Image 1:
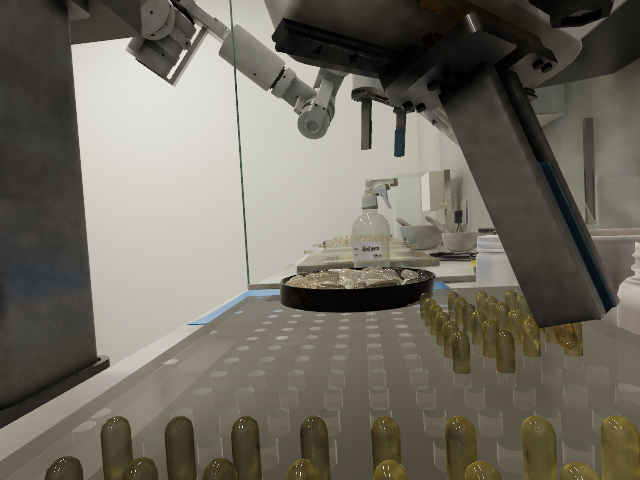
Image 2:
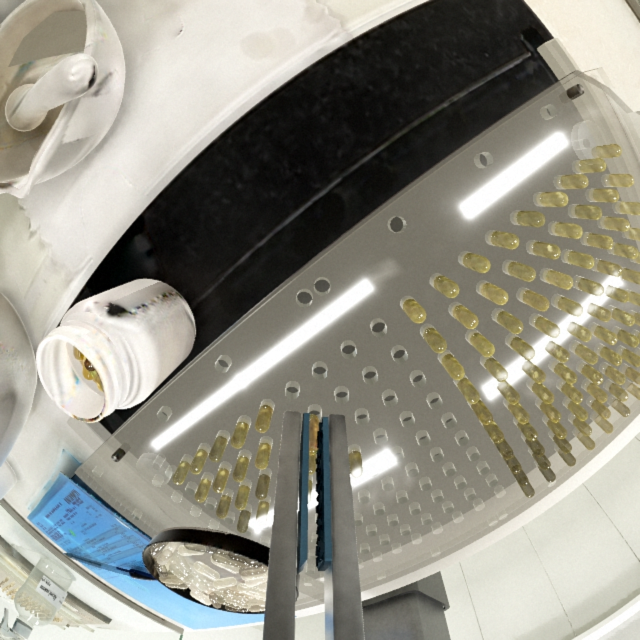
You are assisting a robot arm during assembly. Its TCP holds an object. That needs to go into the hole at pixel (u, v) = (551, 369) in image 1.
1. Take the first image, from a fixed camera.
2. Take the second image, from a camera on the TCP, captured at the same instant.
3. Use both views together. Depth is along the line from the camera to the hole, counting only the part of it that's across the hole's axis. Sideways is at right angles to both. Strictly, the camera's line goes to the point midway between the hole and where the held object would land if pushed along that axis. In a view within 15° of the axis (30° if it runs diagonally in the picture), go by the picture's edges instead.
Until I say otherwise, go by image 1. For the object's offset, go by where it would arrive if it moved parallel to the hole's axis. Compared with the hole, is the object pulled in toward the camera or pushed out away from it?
Pulled in

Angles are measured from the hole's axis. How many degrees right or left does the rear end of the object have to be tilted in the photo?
14° right.

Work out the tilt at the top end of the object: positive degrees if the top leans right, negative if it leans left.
-14°

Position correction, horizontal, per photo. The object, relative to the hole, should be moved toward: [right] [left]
Left

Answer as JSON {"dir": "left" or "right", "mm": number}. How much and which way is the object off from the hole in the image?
{"dir": "right", "mm": 5.9}

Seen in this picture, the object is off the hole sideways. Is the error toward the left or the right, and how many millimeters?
Toward the right, 5.9 mm
